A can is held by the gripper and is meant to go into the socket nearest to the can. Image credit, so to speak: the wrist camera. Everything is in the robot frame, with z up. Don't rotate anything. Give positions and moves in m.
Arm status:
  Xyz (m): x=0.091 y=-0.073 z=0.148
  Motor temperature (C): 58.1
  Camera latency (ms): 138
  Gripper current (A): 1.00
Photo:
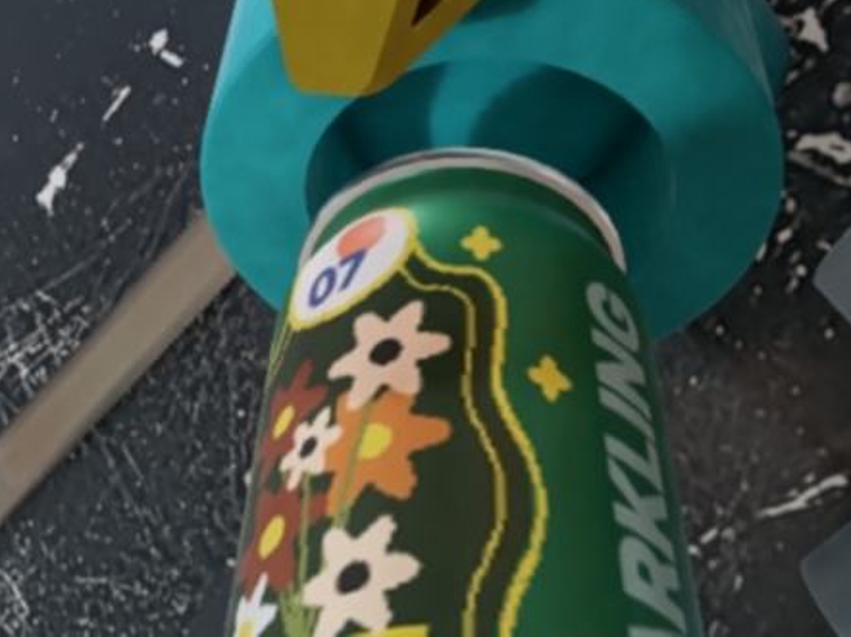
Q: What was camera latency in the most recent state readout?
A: 138 ms

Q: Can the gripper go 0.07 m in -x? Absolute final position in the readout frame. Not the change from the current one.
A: x=0.021 y=-0.073 z=0.148
